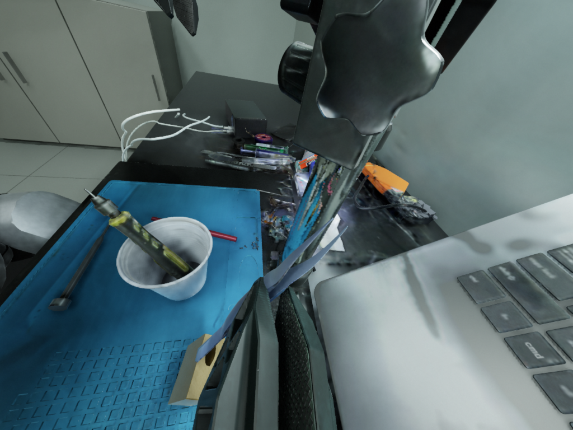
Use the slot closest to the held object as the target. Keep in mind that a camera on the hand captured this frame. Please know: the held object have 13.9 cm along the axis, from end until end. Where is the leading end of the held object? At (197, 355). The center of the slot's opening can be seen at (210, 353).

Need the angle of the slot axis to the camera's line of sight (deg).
23°
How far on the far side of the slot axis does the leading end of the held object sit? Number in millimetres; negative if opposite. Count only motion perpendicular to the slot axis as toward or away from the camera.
-9
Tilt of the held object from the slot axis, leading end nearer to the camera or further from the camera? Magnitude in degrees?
Nearer, 2°
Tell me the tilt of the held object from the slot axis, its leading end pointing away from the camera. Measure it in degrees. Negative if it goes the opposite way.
-2
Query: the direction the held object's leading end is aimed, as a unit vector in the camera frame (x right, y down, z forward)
[-0.59, 0.67, 0.45]
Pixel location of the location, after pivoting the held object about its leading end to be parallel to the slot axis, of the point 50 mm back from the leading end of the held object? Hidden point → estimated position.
(230, 335)
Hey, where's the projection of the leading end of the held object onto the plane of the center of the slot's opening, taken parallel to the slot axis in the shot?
(196, 355)
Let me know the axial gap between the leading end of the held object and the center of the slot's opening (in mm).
2 mm
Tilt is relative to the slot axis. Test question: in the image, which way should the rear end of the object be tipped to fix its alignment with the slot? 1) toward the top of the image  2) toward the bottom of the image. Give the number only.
2
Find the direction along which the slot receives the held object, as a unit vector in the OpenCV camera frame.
[-0.61, 0.60, 0.51]
